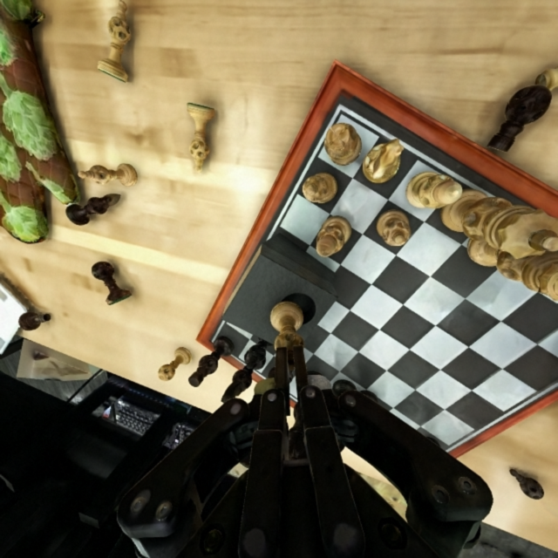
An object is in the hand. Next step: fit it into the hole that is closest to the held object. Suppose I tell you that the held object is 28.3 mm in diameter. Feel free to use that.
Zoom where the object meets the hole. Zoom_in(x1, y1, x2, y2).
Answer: zoom_in(220, 240, 370, 390)
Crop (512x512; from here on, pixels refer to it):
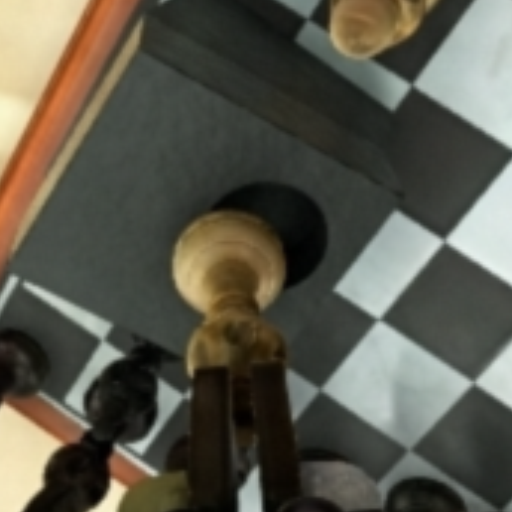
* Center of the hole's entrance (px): (264, 239)
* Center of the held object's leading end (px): (228, 257)
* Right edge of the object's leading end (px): (283, 251)
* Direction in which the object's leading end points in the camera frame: [-0.01, -0.36, 0.93]
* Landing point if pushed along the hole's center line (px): (227, 244)
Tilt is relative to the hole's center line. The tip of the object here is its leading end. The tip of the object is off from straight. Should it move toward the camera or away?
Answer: toward
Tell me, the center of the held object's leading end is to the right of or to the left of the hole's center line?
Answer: Left
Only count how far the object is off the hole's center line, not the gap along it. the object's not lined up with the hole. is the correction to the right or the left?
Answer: to the right
